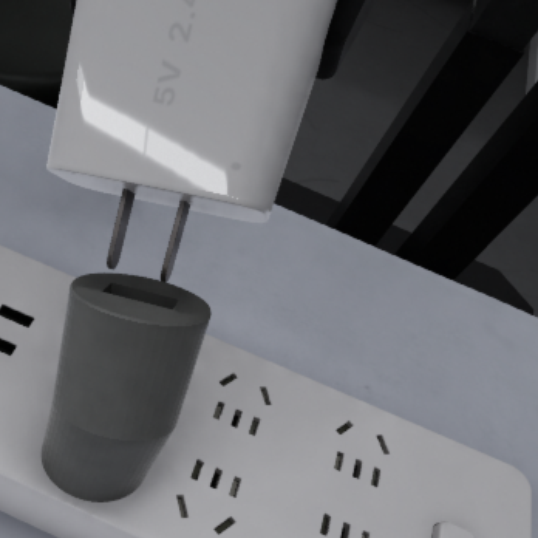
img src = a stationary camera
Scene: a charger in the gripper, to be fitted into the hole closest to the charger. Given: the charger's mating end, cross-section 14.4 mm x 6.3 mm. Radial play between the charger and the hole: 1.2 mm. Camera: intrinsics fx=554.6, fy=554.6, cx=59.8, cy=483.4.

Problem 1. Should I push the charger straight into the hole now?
Not yet. Swing the charger's rear end 13° towards the camera, pivoting on its leading end. Roll it 5° counterclockwise, as seen from its rear end. Shift the charger 1.9 mm right and 3.7 mm towards the camera. Then slide it straight in.
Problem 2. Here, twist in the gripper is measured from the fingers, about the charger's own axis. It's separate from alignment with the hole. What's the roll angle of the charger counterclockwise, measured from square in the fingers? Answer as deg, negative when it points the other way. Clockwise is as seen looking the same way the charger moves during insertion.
-2
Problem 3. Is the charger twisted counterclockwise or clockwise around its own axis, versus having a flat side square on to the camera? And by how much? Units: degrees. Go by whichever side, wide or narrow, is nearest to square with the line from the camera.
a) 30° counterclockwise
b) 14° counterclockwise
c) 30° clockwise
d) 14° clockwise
d
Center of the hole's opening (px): [141, 295]
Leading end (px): [137, 275]
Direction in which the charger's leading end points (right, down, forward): [-0.21, 0.90, 0.39]
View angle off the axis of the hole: 74°
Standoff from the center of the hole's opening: 3.3 mm
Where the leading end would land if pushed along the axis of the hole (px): [133, 289]
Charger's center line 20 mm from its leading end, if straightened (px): [158, 179]
